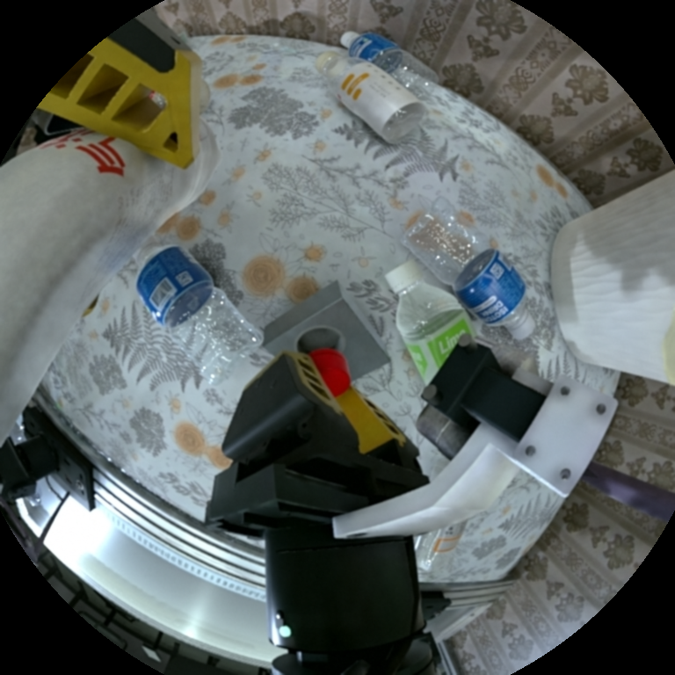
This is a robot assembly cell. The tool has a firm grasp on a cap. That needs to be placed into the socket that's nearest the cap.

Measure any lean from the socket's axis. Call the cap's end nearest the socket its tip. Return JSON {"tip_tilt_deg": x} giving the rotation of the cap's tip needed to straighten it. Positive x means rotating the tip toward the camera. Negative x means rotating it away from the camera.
{"tip_tilt_deg": 3.7}

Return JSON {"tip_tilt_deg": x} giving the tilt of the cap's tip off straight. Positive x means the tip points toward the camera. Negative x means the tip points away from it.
{"tip_tilt_deg": -3.7}

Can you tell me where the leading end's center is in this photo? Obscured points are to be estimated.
[323, 366]

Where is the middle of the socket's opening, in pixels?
[319, 345]

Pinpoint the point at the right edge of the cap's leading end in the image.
[346, 362]

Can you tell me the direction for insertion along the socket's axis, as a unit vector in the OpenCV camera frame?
[-0.14, -0.67, 0.73]

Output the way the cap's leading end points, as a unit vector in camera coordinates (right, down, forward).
[-0.14, -0.62, 0.77]

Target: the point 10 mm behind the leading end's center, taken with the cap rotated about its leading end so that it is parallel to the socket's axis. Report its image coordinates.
[325, 378]

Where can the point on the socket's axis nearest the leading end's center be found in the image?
[322, 366]

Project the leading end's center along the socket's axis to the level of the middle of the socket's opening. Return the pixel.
[320, 345]
